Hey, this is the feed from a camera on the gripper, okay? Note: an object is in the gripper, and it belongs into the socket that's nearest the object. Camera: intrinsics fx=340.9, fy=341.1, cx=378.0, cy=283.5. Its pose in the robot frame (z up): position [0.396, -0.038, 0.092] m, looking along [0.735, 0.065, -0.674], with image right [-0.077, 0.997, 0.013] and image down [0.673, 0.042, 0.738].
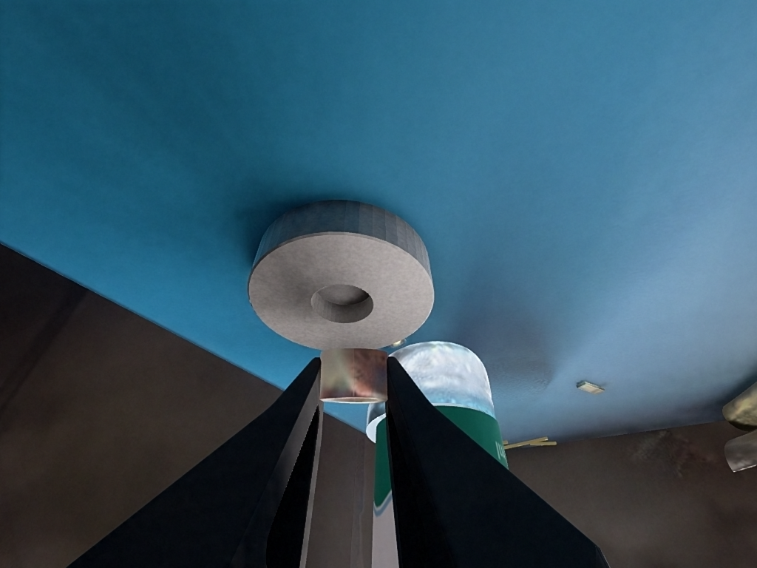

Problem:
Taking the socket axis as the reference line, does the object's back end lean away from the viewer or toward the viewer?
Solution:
Away
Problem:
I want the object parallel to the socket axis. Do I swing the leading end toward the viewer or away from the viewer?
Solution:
Away
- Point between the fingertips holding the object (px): (354, 371)
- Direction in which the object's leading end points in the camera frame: [-0.01, -0.94, 0.34]
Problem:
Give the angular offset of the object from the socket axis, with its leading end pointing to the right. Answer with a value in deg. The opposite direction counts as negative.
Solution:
-2
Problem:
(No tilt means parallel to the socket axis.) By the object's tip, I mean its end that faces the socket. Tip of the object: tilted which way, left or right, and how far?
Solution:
2° to the left
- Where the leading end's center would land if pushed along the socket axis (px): (356, 306)
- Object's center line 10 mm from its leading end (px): (353, 385)
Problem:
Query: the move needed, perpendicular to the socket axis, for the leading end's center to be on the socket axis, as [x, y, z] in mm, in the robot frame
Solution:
[-0.5, -5.1, 0.0]
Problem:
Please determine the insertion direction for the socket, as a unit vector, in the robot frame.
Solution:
[0.00, 0.00, -1.00]
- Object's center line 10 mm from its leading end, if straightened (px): (353, 382)
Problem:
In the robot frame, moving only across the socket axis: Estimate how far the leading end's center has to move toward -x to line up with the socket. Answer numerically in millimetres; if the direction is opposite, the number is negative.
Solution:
+0.5
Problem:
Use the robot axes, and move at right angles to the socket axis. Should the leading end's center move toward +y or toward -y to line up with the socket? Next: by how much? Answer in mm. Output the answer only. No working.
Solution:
5.1 mm -y
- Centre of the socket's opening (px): (342, 304)
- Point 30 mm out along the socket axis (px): (336, 381)
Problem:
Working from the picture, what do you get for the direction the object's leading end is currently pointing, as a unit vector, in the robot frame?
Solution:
[-0.38, -0.02, -0.92]
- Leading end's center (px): (354, 353)
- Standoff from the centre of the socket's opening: 19.8 mm
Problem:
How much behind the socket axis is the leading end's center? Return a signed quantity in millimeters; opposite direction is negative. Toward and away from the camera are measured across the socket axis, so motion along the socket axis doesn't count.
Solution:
+0.4
